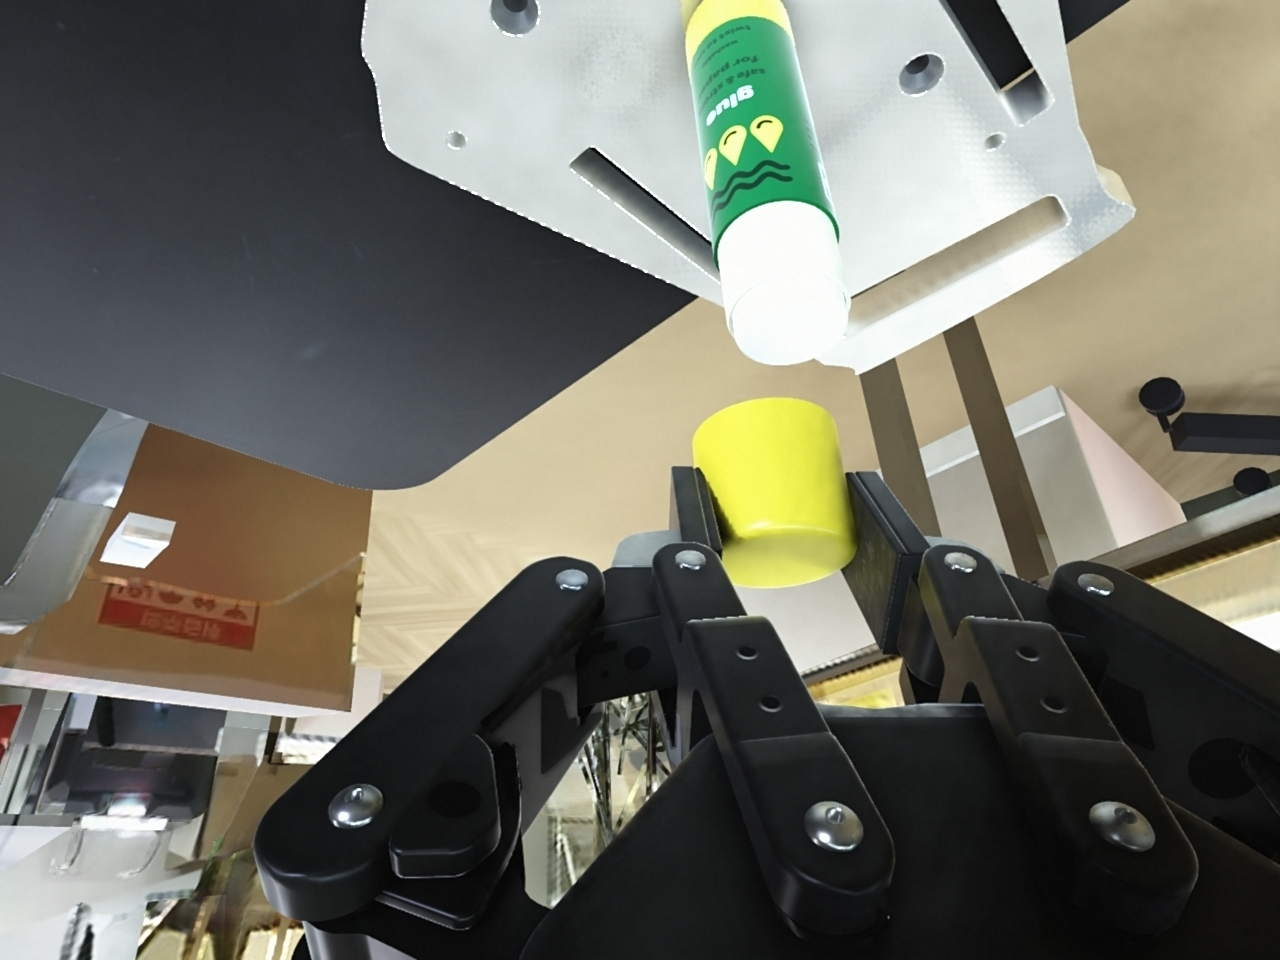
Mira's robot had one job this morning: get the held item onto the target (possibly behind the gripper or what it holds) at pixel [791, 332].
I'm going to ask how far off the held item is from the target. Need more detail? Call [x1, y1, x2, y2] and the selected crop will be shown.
[550, 200, 1000, 650]
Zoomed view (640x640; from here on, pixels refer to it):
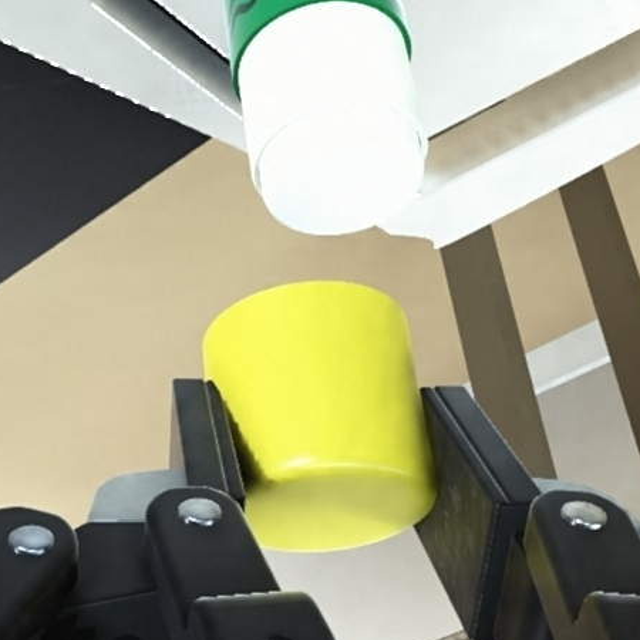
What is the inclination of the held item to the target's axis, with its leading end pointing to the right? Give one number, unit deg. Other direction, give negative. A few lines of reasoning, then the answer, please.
Leading end at [303, 339]
20 mm back along its center line: [319, 455]
If it were straight, that would be at [320, 455]
The difference has a component of 1.1 px to the left
At about 6.98 px/mm, that's 1.1 / 6.98 = 0.2 mm
Its rear end leans asin(0.2 / 20) = 1° that way, so its leading end points to the right
Answer: +1
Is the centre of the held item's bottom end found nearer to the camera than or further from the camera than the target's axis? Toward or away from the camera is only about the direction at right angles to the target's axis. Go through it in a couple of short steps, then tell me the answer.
Leading end at [303, 339], target at [343, 188]
Gap along the axis ≈ 19.6 mm
Pushed straight on, it lands at [288, 237]
Its miss has a component of 37.8 px further from the camera
Scale that way ≈ 3.9 px/mm
Offset = 37.8 / 3.9 = 9.7 mm
Answer: Further
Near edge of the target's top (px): [336, 134]
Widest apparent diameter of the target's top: 164 px
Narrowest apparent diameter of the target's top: 100 px
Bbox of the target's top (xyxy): [263, 133, 424, 237]
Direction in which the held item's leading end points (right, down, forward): [-0.04, -0.87, 0.50]
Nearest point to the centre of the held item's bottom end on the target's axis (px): [362, 293]
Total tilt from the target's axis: 1 deg
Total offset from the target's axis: 13.7 mm
